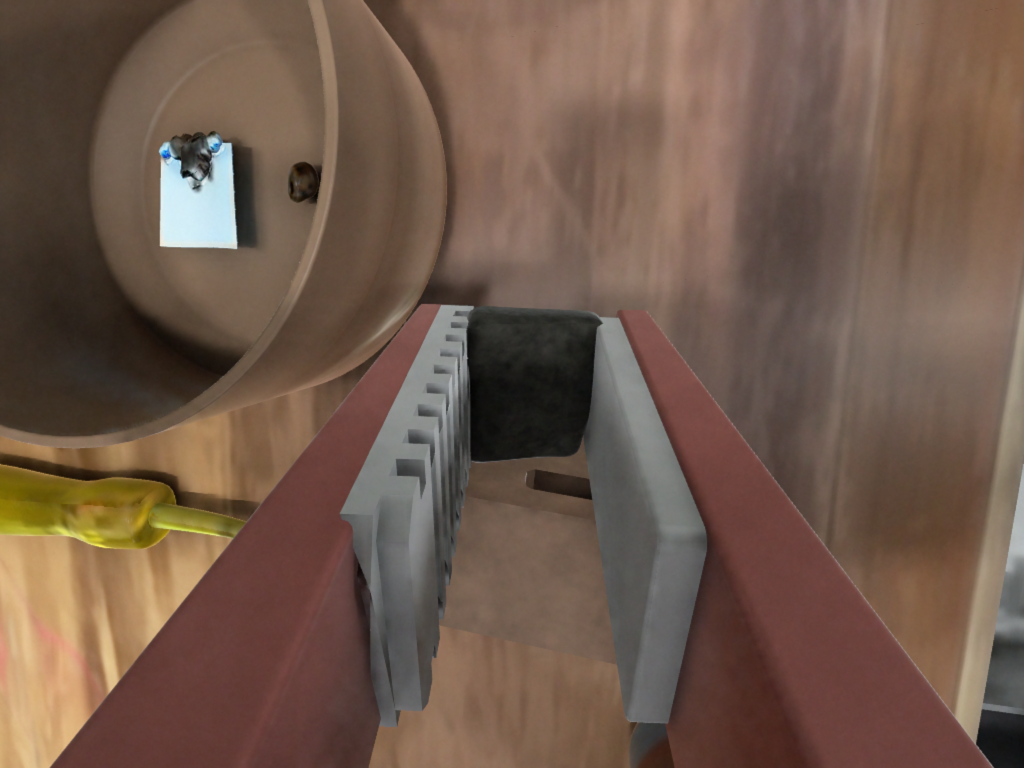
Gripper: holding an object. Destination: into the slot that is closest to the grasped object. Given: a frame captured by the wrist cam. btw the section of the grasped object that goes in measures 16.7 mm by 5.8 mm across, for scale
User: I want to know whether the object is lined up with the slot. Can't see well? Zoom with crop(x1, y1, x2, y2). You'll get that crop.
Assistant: crop(210, 190, 690, 670)
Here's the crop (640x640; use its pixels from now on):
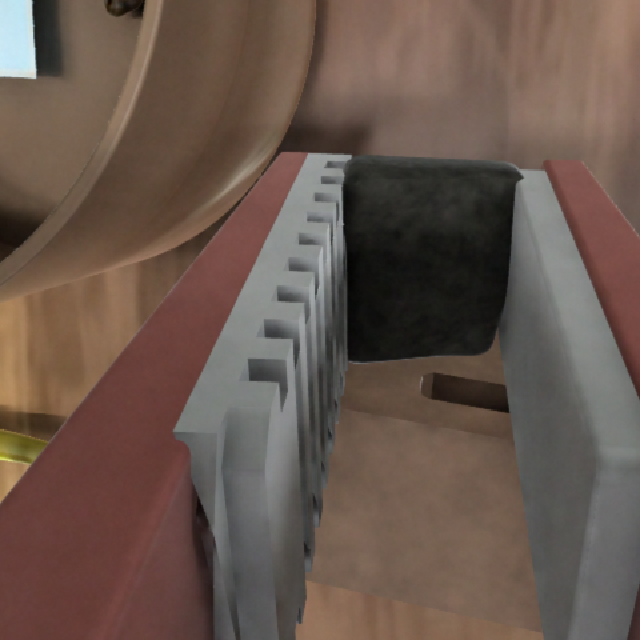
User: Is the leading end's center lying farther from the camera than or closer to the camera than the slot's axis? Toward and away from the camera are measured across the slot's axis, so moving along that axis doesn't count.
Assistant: closer
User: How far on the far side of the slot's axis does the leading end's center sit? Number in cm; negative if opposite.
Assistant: -1.2
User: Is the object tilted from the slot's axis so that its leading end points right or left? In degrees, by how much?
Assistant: 1° left
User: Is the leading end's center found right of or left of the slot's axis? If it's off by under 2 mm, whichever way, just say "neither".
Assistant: left
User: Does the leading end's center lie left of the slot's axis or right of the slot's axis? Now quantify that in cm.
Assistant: 0.9 cm left
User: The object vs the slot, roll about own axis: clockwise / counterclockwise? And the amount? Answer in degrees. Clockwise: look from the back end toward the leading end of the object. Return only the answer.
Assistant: 20° counterclockwise
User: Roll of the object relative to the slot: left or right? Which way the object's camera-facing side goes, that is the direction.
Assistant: right
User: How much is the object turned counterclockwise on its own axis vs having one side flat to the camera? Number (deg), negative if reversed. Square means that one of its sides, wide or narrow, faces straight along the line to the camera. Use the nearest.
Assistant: 14
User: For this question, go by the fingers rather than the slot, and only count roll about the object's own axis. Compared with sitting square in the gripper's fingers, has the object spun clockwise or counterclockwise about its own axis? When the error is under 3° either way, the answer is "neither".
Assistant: counterclockwise
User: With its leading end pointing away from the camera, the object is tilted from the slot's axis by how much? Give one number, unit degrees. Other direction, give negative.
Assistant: 11
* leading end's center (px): [416, 352]
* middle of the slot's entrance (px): [489, 395]
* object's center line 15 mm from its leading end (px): [432, 226]
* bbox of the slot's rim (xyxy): [415, 370, 561, 423]
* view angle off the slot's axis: 59°
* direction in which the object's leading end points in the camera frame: [-0.09, 0.85, 0.53]
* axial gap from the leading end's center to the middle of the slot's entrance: 1.1 cm
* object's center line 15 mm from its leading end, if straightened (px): [432, 214]
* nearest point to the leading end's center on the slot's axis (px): [502, 316]
